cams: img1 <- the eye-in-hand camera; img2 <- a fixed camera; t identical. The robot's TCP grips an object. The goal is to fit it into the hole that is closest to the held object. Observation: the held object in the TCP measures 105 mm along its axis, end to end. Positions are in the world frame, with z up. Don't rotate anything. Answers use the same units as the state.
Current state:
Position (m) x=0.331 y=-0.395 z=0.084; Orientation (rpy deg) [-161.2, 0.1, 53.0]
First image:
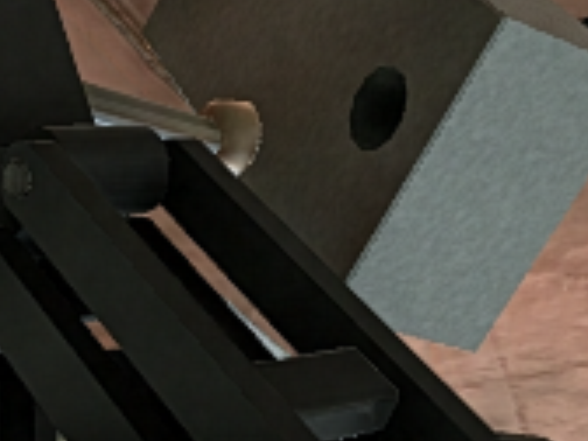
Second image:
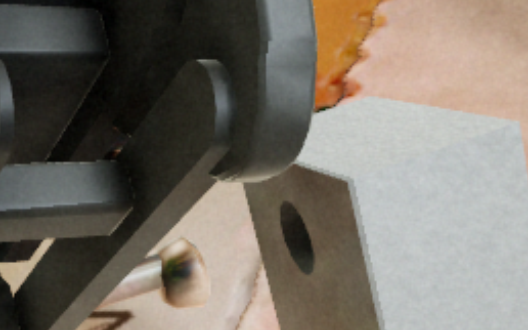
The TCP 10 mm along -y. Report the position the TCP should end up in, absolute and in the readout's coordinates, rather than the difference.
x=0.331 y=-0.405 z=0.084
